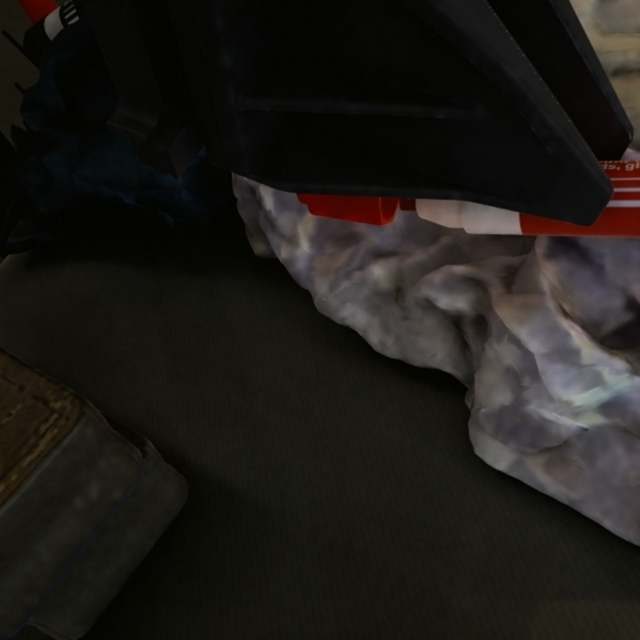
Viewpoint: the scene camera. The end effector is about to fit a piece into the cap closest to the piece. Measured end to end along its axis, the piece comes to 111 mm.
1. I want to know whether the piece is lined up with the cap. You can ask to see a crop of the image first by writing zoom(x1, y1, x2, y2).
zoom(360, 130, 470, 240)
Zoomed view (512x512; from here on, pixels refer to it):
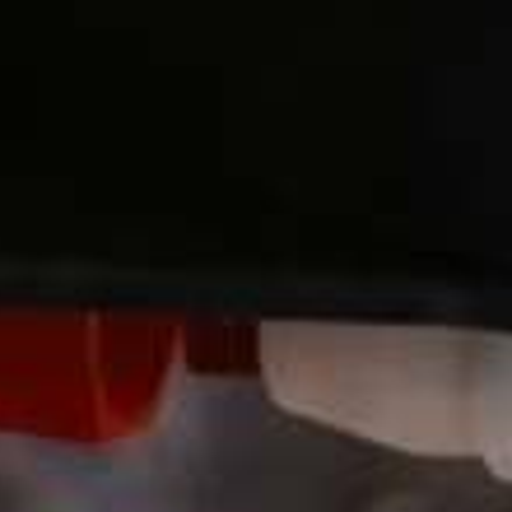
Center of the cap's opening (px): (142, 298)
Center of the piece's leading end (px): (188, 328)
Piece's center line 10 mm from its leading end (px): (353, 327)
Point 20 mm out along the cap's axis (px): (481, 336)
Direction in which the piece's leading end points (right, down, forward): [-0.86, -0.09, 0.49]
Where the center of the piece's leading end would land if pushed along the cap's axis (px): (143, 323)
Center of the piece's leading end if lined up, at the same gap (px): (187, 303)
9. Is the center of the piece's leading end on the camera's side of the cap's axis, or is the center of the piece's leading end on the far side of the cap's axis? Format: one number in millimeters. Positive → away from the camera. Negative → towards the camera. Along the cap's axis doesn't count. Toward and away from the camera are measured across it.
0.8
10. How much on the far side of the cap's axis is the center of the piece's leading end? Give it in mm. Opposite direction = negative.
0.8
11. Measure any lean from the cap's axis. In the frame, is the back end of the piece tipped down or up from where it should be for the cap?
up
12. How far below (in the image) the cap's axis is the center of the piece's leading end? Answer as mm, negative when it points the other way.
1.4
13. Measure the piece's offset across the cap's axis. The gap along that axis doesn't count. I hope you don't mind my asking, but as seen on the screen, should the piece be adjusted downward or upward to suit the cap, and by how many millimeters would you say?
Upward, 1.4 mm
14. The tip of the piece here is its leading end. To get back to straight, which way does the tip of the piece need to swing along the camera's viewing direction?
Toward the camera
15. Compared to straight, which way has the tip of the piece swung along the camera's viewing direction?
Away from the camera
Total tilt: 7°
